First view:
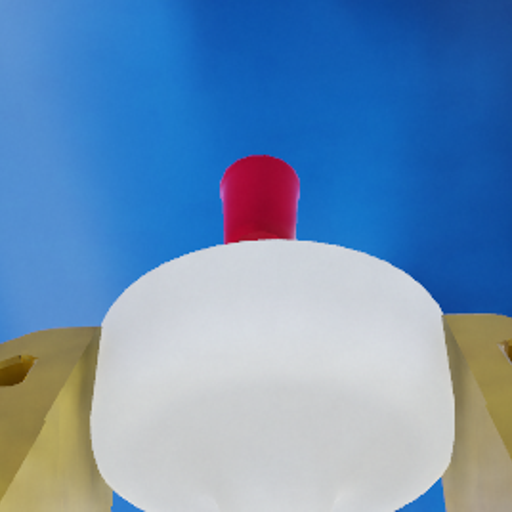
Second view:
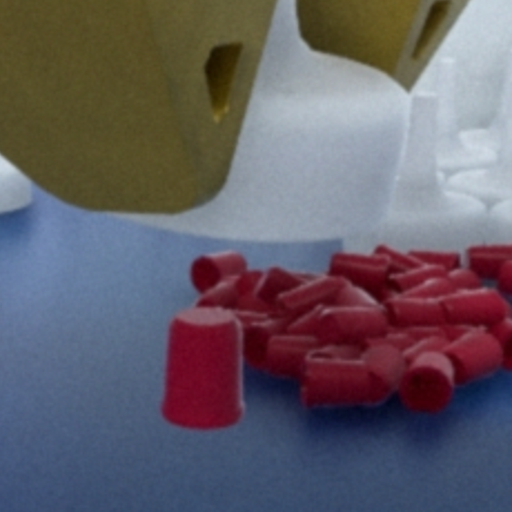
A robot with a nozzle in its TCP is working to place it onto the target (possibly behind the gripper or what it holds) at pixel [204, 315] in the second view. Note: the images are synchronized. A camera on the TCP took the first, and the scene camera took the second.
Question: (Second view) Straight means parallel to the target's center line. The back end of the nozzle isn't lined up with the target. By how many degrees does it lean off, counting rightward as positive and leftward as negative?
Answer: +6°
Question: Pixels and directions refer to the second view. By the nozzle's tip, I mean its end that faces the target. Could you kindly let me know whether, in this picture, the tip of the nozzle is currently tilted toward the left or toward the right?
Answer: The tip is tilted toward the left.
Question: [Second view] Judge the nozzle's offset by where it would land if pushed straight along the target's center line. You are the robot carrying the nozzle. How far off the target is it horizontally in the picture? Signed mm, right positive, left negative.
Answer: +1.2 mm
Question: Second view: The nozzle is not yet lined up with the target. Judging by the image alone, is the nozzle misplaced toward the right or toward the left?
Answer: Toward the right
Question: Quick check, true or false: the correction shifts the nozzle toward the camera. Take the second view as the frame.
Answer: True
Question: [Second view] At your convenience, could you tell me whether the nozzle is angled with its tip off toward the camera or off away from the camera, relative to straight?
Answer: Away
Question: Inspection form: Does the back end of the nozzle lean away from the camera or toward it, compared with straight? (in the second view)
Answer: The back end leans 4° toward the camera.
